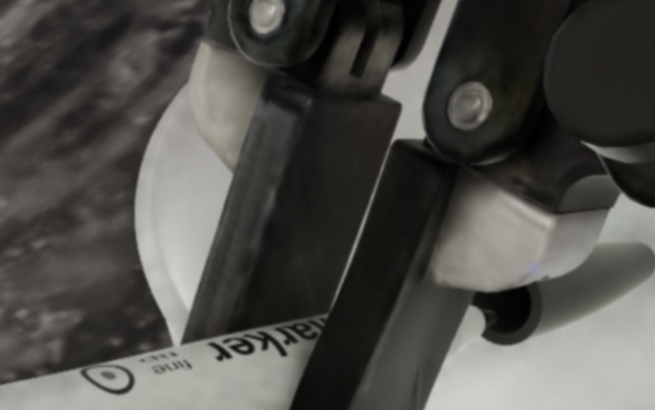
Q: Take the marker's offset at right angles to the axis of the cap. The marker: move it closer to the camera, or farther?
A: Closer
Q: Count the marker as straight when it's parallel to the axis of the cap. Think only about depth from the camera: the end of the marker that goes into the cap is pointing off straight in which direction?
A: Away from the camera
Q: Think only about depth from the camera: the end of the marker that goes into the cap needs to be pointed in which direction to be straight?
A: Toward the camera
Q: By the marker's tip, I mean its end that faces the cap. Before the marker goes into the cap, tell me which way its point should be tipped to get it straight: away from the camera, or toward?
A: Toward
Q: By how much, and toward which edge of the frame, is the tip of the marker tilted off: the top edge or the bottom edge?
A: 2° toward the bottom edge
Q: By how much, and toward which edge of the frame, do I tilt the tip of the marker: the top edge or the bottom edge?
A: 2° toward the top edge
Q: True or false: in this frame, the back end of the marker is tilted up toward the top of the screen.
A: True
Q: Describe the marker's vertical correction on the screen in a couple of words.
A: Move it up
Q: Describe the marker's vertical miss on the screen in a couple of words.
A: Too far down
